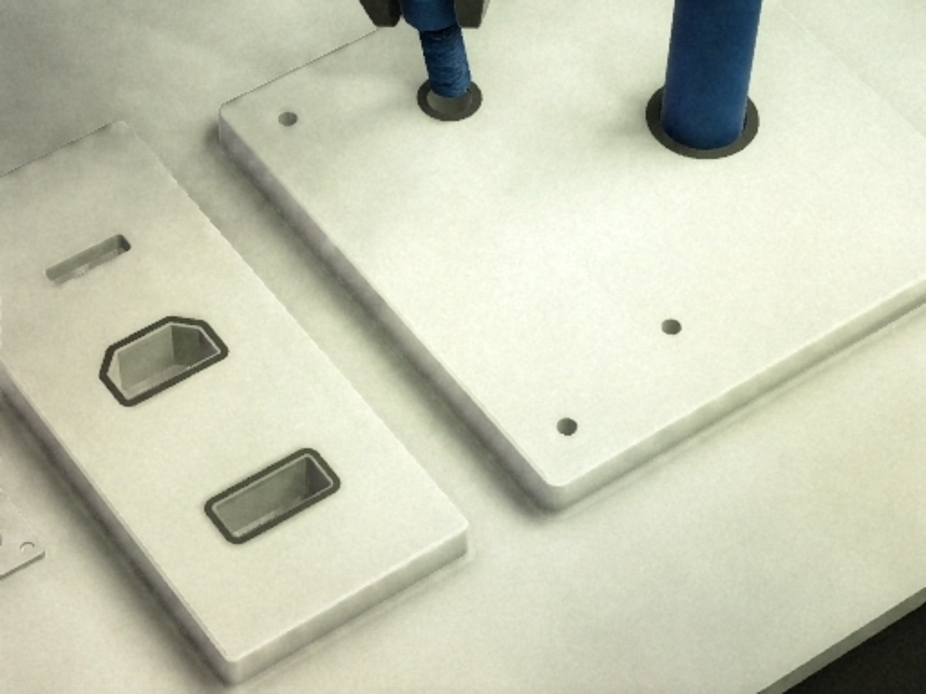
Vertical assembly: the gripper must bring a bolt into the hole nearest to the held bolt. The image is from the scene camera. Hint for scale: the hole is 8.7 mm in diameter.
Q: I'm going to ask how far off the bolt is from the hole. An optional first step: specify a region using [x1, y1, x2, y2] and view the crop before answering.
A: [350, 0, 540, 190]
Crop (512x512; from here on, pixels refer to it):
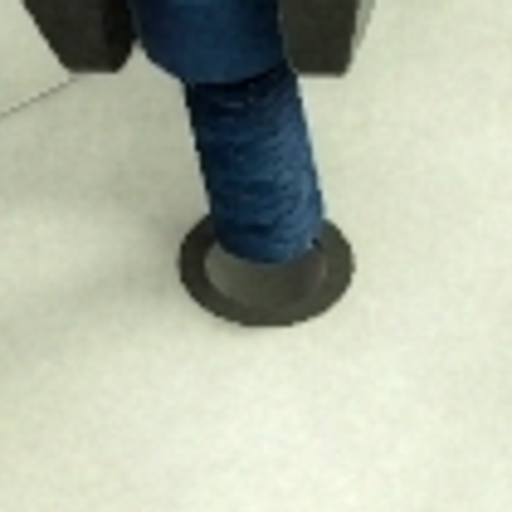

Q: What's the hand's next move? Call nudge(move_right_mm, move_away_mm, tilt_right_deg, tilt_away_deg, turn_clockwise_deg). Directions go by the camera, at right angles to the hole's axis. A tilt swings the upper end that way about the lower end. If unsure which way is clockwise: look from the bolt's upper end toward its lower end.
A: nudge(-0.3, -1.8, 10, -1, 0)
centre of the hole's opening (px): (266, 263)
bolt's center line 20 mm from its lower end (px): (227, 26)
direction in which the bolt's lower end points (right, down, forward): [0.15, 0.64, 0.76]
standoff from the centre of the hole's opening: 1.8 mm
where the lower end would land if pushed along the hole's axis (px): (270, 245)
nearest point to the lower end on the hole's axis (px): (266, 245)
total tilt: 10°
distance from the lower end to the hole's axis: 1.8 mm
